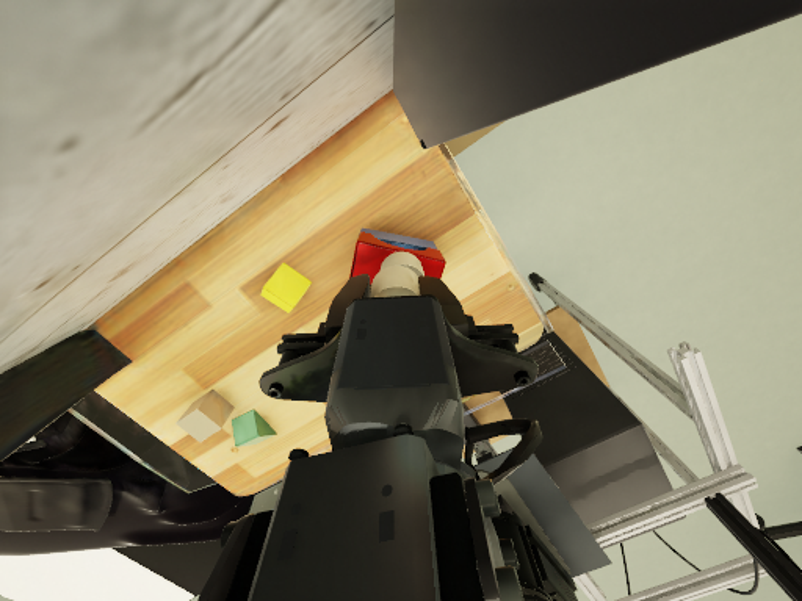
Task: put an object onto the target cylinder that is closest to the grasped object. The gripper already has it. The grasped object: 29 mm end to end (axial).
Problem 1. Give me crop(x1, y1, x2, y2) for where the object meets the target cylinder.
crop(320, 210, 480, 370)
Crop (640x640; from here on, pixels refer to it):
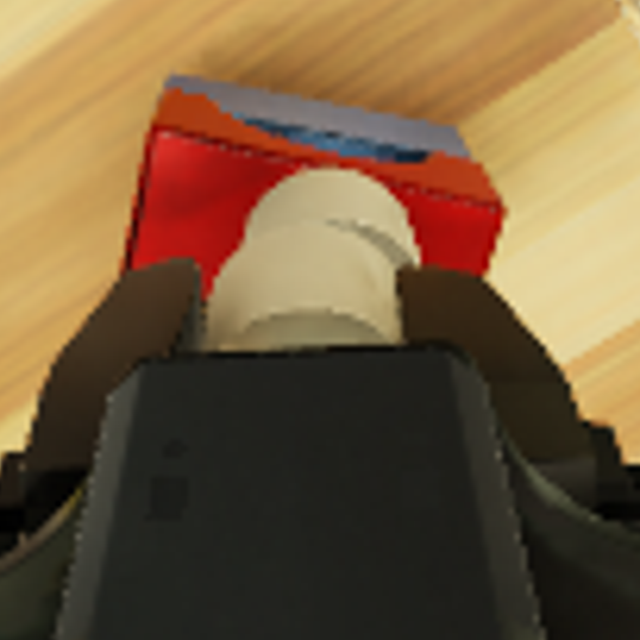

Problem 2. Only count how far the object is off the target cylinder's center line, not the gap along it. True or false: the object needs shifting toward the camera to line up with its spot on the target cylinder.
False

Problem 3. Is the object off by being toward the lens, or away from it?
Toward the lens, 2.1 mm.
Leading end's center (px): (308, 318)
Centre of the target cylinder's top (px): (333, 313)
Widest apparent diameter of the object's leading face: 203 px
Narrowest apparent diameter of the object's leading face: 185 px
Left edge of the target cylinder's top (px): (236, 319)
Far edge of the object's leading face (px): (315, 408)
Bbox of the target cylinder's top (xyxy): [236, 219, 430, 401]
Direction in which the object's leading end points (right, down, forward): [-0.02, -0.43, 0.90]
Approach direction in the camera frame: [-0.03, -0.40, 0.92]
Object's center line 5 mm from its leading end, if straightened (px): (309, 332)
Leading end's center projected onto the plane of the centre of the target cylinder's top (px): (308, 301)
